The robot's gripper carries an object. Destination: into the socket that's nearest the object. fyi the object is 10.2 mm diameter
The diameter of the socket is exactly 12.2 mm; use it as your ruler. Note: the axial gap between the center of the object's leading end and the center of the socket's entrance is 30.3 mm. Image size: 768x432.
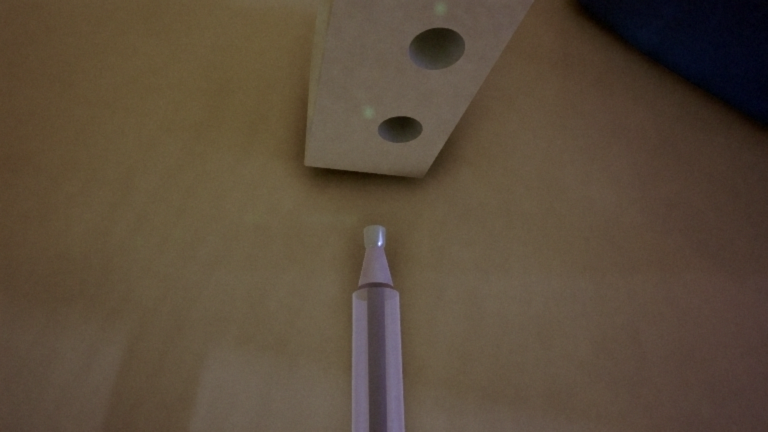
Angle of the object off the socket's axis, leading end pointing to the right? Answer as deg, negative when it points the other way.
-1
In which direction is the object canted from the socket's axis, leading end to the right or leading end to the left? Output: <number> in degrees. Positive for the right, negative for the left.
-1
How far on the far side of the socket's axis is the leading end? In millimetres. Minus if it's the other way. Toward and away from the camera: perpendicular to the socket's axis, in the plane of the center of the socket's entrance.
-2.4
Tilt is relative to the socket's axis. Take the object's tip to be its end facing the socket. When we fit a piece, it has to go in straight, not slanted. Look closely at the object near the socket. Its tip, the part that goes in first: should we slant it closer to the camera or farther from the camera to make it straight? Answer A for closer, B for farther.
A
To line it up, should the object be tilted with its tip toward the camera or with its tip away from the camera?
Tilt it 3° with its tip toward the camera.
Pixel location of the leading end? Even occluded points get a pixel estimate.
(374, 230)
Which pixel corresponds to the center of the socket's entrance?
(400, 130)
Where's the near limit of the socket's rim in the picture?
(400, 116)
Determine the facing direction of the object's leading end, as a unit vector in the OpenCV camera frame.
[-0.03, -0.88, 0.47]
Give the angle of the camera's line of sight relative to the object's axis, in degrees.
64°
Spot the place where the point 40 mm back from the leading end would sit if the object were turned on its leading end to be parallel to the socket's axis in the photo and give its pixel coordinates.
(376, 411)
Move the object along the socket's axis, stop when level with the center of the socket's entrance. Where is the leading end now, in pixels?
(373, 125)
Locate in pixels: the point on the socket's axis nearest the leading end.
(404, 233)
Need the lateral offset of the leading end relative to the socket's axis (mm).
7.5 mm
